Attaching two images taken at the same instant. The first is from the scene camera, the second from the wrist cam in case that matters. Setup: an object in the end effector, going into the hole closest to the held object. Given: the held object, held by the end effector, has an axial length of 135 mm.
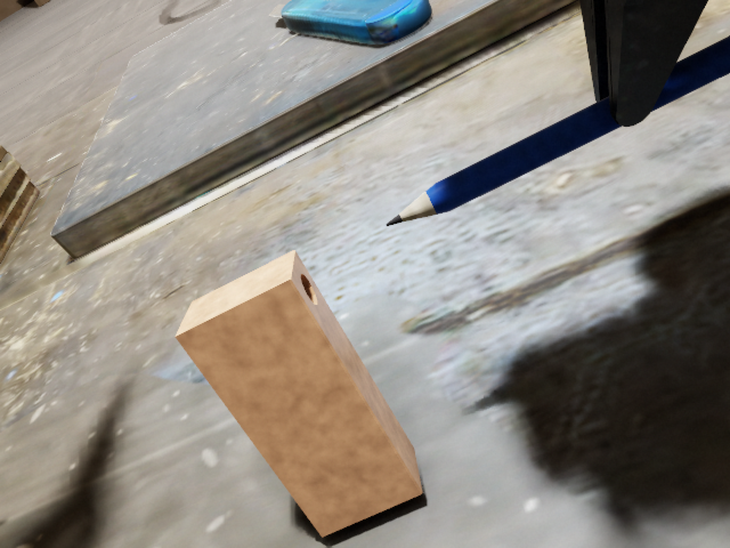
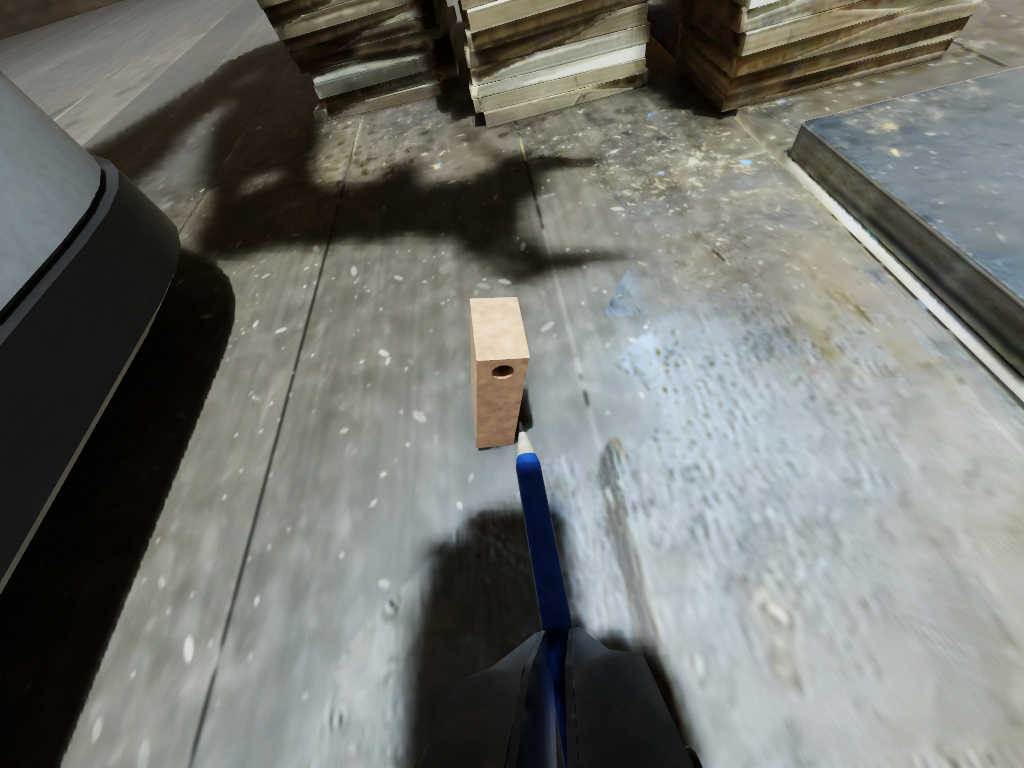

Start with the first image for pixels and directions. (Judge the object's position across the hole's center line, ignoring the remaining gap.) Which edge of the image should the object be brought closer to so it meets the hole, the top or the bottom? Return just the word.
bottom

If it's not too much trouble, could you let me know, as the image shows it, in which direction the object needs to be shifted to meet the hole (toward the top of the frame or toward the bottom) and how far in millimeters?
Toward the bottom of the frame, 5.6 mm

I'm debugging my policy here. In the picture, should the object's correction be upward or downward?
Downward
